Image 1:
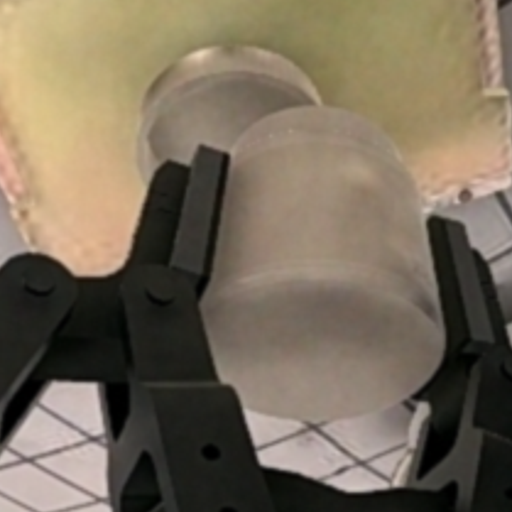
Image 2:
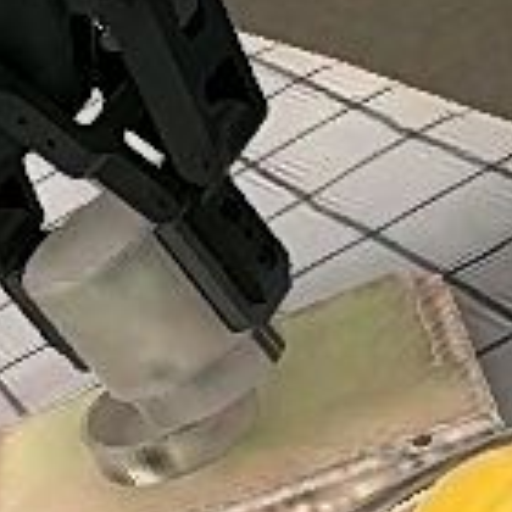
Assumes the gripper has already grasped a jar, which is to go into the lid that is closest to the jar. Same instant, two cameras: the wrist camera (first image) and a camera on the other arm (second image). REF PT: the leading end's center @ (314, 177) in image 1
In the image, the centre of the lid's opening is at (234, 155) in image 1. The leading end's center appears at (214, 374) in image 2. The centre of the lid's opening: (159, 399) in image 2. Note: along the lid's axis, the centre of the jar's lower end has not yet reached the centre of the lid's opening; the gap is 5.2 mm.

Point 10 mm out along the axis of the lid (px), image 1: (238, 182)
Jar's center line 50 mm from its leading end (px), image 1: (315, 346)
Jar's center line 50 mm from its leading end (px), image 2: (104, 239)
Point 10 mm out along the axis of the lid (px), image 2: (144, 371)
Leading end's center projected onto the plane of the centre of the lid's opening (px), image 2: (222, 390)
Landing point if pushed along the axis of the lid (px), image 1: (311, 164)

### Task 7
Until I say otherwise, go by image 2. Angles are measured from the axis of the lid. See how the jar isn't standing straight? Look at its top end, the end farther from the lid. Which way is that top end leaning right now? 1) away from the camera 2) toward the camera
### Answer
1

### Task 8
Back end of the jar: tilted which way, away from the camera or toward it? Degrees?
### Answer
Away from the camera, 3°

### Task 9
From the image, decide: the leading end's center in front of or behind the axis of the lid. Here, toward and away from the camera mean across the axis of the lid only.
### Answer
In front

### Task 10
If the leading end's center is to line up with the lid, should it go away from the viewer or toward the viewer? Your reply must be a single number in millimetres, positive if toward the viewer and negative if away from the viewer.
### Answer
-10.9
